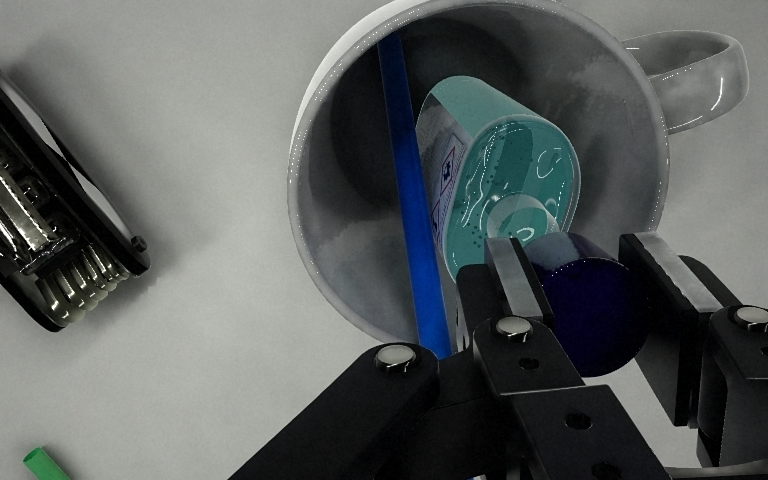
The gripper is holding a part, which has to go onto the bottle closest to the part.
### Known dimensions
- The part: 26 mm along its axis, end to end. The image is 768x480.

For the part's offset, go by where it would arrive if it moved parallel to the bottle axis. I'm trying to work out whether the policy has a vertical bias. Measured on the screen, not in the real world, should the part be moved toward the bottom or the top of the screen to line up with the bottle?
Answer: Top
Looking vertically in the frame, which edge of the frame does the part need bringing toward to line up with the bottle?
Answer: The top edge
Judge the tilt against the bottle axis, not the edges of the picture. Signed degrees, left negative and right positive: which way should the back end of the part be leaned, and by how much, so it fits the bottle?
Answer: +4.6°
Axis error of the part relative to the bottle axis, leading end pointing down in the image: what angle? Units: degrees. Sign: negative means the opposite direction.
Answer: 7.1
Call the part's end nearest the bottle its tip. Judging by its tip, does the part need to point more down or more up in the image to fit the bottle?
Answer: up
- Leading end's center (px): [558, 282]
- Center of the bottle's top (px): [515, 225]
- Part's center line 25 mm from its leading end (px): [588, 317]
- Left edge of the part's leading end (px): [506, 283]
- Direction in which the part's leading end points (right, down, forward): [0.00, -0.21, 0.98]
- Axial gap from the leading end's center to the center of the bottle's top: 26.5 mm
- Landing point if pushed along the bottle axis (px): [527, 242]
